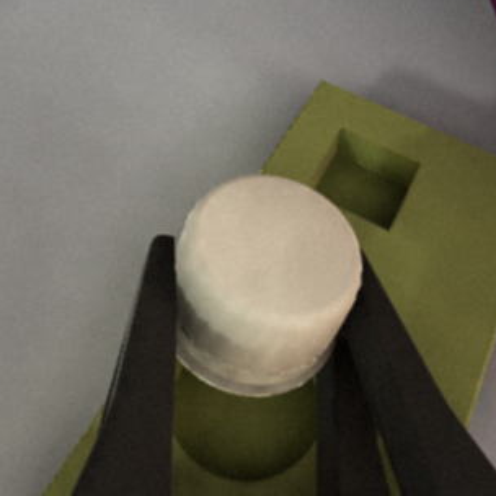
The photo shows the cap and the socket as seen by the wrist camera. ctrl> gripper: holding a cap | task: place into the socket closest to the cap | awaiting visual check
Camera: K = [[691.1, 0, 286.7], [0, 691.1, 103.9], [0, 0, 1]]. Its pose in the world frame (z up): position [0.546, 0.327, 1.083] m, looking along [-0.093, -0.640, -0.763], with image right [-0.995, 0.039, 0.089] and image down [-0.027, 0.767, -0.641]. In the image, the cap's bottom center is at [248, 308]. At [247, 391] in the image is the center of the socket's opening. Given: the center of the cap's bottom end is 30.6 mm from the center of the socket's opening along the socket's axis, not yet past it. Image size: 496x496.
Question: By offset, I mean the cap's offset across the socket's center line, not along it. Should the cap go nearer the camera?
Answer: Yes

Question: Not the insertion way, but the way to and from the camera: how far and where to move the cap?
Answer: 4.6 mm closer to the camera

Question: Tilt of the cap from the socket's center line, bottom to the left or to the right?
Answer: left

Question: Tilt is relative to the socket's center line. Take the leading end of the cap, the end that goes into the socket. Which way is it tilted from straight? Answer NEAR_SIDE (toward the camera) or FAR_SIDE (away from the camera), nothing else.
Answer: NEAR_SIDE

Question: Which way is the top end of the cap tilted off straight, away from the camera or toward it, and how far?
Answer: Away from the camera, 9 degrees

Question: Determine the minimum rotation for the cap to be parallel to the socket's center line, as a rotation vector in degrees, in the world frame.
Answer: [-7, 11, 0]

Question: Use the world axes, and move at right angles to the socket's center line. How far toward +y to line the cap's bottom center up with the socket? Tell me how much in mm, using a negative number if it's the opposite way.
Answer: 4.8

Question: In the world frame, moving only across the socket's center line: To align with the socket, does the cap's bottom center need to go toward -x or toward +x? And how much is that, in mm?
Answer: 1.2 mm -x

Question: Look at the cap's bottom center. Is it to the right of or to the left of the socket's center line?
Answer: left

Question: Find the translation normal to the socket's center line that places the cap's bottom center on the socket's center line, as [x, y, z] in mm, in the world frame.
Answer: [-1.2, 4.8, 0.0]
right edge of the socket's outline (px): [327, 400]
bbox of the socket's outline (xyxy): [166, 313, 327, 481]
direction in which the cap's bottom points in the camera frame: [-0.28, 0.72, 0.64]
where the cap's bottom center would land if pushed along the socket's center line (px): [241, 368]
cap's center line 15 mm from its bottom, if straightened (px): [252, 269]
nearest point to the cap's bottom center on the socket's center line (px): [255, 334]
